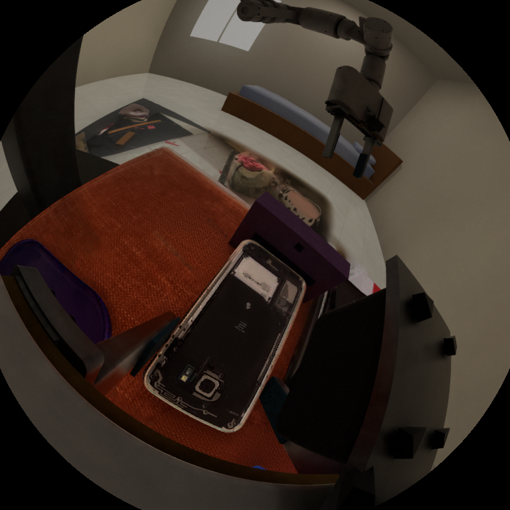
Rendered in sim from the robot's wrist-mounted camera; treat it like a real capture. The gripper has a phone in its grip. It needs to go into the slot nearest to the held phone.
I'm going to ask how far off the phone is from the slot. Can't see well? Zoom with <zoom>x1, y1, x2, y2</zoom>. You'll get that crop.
<zoom>70, 190, 340, 460</zoom>
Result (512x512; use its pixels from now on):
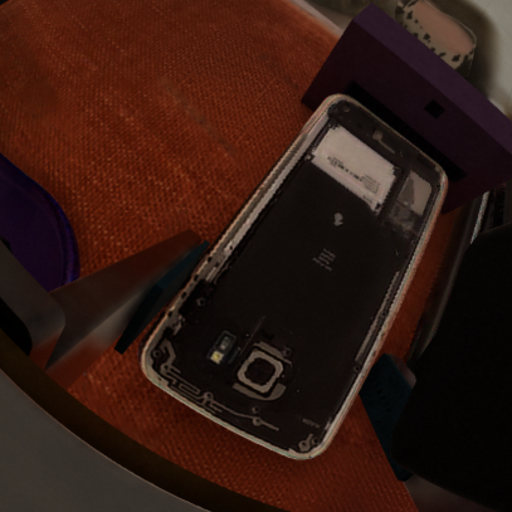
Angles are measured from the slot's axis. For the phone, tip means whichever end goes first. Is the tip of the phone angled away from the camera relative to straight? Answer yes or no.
no
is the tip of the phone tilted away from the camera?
no
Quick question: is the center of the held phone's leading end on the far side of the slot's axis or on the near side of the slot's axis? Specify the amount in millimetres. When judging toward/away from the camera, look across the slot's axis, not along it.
far side, 1.8 mm
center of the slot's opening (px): [406, 134]
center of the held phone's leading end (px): [393, 135]
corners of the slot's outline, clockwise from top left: [351, 79], [468, 175], [454, 183], [341, 91]
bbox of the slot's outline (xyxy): [341, 79, 468, 183]
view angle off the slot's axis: 45°
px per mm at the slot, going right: 2.1
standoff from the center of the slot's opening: 3.1 mm
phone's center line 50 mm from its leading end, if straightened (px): [346, 214]
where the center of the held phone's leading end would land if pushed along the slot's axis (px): [395, 131]
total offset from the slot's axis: 5.5 mm
